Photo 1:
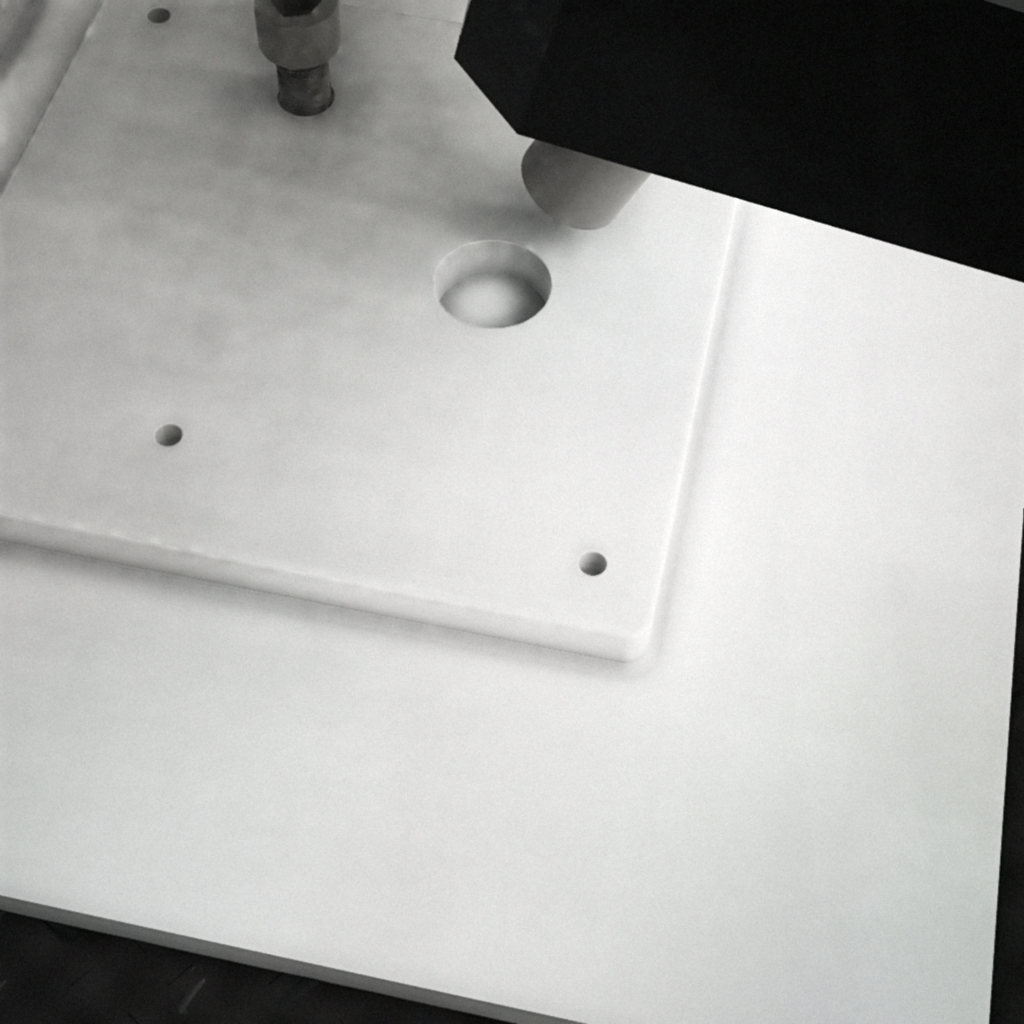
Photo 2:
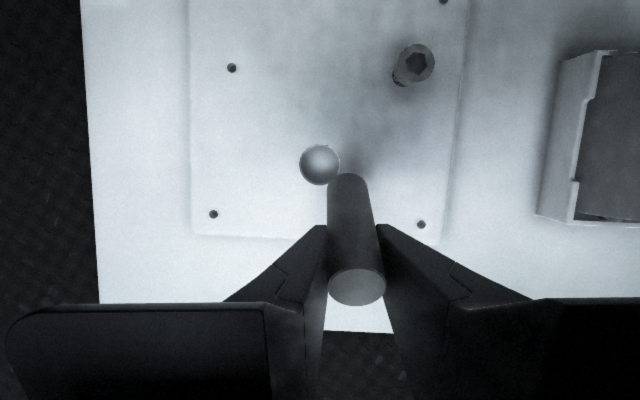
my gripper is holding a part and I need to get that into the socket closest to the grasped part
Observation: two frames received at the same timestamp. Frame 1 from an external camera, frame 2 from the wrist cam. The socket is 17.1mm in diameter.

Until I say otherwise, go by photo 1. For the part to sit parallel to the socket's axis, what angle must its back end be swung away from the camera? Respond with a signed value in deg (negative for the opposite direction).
4
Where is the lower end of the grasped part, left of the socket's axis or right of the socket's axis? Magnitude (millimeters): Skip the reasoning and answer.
10.7 mm right
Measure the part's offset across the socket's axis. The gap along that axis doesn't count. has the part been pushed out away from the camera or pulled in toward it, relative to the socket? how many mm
pushed out away from the camera, 9.4 mm
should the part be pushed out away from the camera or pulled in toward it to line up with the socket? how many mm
pulled in toward the camera, 9.4 mm
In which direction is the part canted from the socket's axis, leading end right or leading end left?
left
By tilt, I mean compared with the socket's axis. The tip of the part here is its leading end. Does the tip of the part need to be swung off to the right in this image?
Yes.
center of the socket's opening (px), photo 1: [492, 282]
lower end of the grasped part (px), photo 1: [569, 186]
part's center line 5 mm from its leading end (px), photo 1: [585, 165]
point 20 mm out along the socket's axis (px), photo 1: [493, 185]
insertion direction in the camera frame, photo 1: [-0.02, 0.57, 0.82]
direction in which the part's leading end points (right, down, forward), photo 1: [-0.43, 0.45, 0.78]
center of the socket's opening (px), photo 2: [319, 164]
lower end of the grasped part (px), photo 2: [346, 190]
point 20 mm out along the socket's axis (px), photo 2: [319, 167]
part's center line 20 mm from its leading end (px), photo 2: [350, 221]
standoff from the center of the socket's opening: 10.9 mm
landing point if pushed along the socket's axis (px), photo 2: [345, 186]
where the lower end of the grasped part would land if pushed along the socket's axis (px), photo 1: [566, 238]
